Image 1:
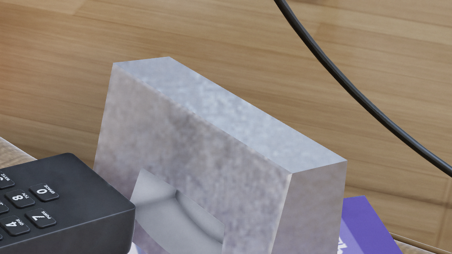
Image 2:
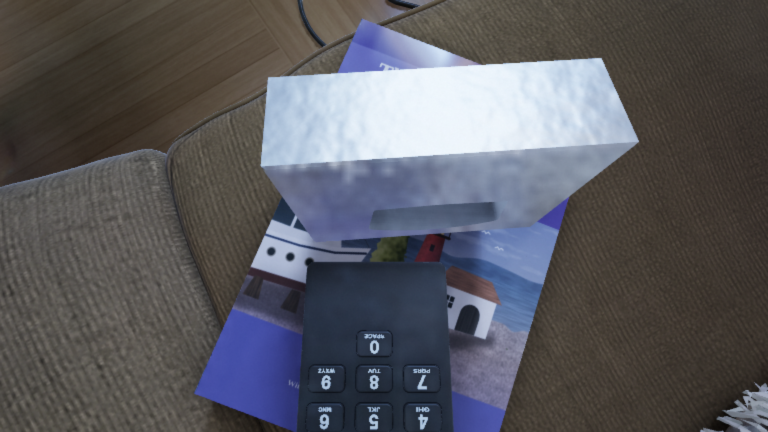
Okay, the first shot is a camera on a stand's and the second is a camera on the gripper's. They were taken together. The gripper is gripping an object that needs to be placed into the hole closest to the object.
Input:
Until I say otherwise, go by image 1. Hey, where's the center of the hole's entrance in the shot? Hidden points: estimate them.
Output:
(175,222)
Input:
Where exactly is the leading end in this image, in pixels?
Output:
(103,204)
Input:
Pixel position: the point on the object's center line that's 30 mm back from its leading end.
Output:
(28,224)
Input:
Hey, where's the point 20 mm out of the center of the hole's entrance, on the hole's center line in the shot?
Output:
(131,234)
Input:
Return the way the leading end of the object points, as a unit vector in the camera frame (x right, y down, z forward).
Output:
[0.77, -0.19, 0.61]
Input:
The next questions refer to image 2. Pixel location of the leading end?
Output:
(377,263)
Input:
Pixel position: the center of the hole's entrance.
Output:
(436,218)
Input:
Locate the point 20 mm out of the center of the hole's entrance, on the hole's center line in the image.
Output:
(444,273)
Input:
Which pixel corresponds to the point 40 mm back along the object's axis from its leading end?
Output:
(376,393)
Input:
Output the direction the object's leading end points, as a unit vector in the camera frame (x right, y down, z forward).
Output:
[0.00, -0.96, 0.27]
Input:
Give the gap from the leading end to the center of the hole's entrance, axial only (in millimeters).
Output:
15 mm
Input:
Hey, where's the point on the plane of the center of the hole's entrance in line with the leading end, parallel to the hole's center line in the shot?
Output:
(374,223)
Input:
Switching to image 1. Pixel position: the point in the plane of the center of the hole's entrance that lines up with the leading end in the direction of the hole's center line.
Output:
(134,197)
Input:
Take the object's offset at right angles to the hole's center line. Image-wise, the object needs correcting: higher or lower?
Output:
Lower
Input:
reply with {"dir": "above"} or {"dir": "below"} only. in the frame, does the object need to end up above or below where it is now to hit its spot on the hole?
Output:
{"dir": "below"}
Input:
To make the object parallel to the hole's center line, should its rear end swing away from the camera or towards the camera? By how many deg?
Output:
towards, 7°
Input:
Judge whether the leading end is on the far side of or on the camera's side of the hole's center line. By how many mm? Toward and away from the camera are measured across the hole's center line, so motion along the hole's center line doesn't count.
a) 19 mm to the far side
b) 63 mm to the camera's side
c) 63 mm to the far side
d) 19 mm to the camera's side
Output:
a
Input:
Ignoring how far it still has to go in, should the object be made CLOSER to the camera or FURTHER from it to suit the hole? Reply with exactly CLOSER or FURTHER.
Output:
CLOSER
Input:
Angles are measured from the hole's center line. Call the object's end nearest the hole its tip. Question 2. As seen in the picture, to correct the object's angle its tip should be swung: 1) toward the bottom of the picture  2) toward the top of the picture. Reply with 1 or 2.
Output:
1
